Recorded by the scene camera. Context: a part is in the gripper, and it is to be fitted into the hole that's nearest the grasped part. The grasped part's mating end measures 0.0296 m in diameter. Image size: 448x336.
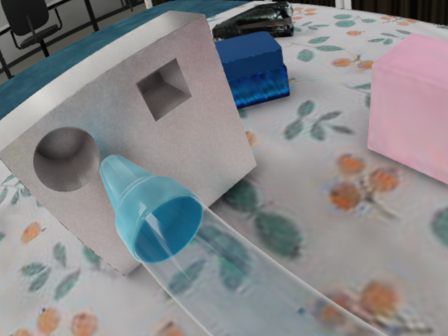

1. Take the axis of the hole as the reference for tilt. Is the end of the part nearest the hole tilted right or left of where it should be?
left
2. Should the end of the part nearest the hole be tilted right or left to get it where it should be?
right
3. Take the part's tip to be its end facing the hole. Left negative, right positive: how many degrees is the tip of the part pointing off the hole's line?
-5°
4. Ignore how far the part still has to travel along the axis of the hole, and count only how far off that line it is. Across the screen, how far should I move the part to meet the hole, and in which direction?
16.8 mm to the left
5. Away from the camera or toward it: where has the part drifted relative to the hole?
Away from it
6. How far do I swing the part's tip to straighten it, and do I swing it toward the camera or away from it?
7°, away from the camera
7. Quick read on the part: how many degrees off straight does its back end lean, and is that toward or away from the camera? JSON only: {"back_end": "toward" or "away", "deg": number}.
{"back_end": "away", "deg": 7}
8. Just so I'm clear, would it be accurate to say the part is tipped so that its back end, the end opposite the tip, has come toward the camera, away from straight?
No
